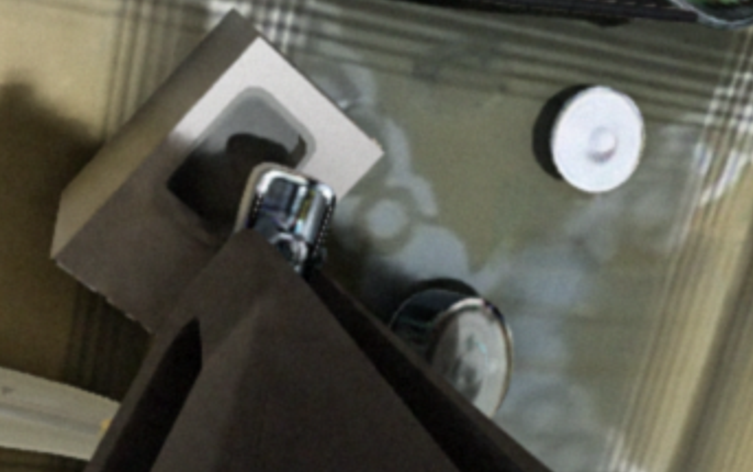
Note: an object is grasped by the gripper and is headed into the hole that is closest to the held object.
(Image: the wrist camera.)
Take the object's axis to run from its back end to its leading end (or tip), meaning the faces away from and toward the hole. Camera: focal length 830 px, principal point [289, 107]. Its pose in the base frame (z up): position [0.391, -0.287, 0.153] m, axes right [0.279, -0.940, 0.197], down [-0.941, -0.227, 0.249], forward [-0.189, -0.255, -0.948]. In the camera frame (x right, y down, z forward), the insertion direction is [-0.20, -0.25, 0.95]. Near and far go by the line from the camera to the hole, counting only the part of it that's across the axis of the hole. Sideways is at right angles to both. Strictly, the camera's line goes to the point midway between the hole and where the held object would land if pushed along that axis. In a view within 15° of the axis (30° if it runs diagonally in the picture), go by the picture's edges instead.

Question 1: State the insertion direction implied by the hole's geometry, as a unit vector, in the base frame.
[0.00, 0.00, -1.00]

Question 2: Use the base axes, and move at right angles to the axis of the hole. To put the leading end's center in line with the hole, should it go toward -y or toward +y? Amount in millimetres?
+y, 1.4 mm

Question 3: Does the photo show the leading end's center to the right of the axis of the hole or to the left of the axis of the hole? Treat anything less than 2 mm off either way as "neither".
neither

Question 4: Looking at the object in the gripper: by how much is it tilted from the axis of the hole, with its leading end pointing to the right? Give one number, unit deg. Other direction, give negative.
-8.4

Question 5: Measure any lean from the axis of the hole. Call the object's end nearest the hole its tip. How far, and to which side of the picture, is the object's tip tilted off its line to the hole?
8.4° to the left

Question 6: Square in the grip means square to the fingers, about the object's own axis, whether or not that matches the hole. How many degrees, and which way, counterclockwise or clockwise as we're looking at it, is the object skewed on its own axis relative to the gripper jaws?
16.2 degrees counterclockwise

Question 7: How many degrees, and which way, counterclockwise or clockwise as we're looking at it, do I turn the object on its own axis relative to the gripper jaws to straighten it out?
16.2 degrees clockwise

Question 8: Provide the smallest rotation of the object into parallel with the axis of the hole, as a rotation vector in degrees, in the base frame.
[-5, -8, 0]

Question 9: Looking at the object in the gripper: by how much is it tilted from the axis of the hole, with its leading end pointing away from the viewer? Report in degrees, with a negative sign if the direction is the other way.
3.4

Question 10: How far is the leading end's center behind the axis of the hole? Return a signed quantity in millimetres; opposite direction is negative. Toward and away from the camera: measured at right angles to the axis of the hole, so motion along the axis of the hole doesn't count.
1.8

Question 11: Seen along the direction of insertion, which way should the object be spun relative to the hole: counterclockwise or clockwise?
It should be spun clockwise.

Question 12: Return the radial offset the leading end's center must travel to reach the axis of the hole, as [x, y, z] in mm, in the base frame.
[1.2, 1.4, 0.0]
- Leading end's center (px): [268, 235]
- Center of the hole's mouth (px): [237, 169]
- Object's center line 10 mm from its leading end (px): [292, 259]
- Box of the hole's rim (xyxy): [154, 88, 317, 247]
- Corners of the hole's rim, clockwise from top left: [251, 88], [317, 148], [223, 247], [154, 191]
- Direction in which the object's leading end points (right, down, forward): [-0.31, -0.14, 0.94]
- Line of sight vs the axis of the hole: 20.4°
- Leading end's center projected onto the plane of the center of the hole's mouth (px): [243, 178]
